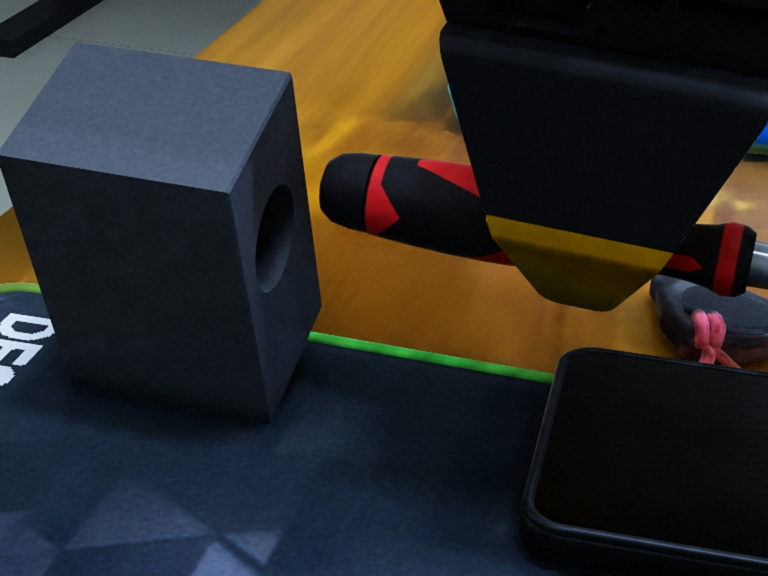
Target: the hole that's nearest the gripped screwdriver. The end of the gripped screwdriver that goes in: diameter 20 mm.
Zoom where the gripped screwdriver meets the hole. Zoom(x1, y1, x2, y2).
zoom(170, 30, 530, 390)
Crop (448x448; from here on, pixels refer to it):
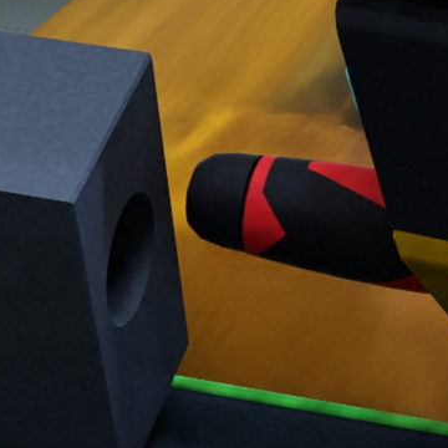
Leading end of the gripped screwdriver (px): (190, 192)
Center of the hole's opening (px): (131, 258)
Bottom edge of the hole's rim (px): (120, 326)
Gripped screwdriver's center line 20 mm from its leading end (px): (296, 212)
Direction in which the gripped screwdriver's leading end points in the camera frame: [-0.95, -0.19, 0.23]
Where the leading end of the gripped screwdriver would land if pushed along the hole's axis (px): (162, 187)
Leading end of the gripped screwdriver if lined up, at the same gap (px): (159, 263)
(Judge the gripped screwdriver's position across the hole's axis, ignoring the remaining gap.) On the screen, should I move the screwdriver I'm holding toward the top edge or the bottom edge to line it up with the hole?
bottom
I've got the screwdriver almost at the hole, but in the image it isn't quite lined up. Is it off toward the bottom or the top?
top
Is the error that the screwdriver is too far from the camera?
Yes
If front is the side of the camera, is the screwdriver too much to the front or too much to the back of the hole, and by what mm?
Too much to the back, 11.4 mm.
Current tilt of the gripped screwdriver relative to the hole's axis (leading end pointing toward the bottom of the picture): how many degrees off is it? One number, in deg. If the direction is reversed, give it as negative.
-1
